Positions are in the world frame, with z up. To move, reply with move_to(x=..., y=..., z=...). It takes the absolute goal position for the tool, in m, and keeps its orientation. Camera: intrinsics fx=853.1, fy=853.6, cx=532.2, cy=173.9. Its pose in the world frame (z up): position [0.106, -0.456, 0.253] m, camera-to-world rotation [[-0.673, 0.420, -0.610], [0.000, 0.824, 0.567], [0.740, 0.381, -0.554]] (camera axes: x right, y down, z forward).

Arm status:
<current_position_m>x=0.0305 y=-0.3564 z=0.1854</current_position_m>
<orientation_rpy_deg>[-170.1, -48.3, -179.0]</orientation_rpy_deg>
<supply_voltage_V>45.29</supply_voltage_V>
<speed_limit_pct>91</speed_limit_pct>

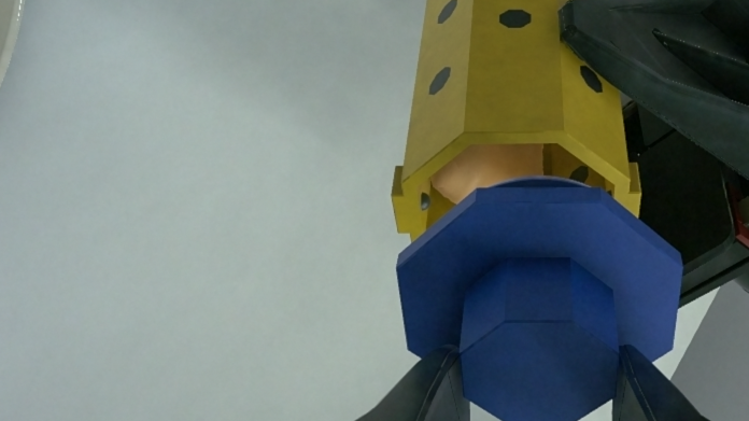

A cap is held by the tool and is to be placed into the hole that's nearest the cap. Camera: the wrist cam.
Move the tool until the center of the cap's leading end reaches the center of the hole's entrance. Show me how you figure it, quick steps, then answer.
Now at x=0.0305 y=-0.3564 z=0.1854
Move by x=-0.0136 y=0.0085 z=-0.0187
x: 0.0305 - 0.0136 = 0.0169
y: -0.3564 + 0.0085 = -0.3479
z: 0.1854 - 0.0187 = 0.1667
=> move_to(x=0.0169, y=-0.3479, z=0.1667)
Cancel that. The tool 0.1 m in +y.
move_to(x=0.0305, y=-0.2564, z=0.1854)
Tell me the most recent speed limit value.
91%
